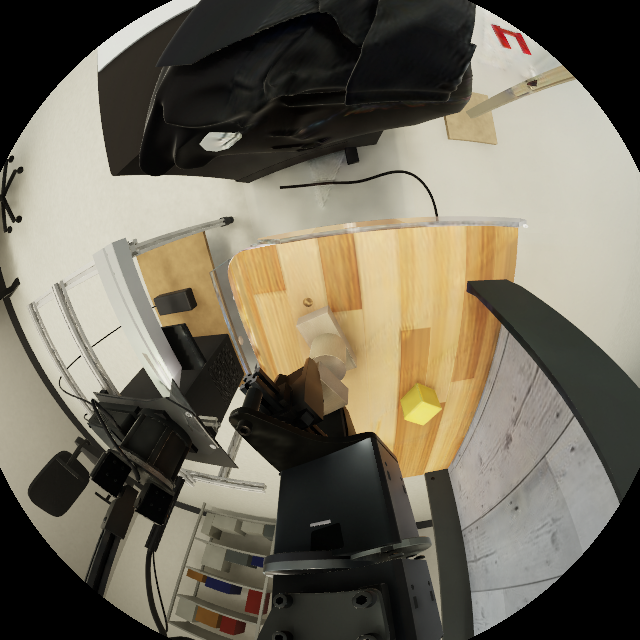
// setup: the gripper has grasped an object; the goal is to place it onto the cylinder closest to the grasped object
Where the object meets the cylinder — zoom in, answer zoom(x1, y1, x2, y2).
zoom(270, 310, 390, 430)
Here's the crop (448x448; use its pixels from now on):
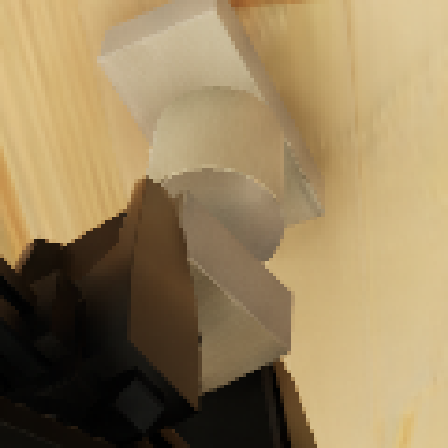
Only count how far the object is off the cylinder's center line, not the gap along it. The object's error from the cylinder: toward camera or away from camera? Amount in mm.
Toward camera, 5 mm.
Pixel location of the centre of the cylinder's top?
(211, 226)
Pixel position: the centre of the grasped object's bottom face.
(175, 280)
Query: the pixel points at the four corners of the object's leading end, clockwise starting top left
(57, 265), (186, 186), (296, 293), (167, 359)
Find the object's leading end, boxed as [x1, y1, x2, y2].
[57, 186, 296, 359]
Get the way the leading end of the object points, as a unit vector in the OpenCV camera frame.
[0.11, -0.47, 0.88]
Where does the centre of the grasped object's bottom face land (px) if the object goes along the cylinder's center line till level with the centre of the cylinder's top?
(185, 205)
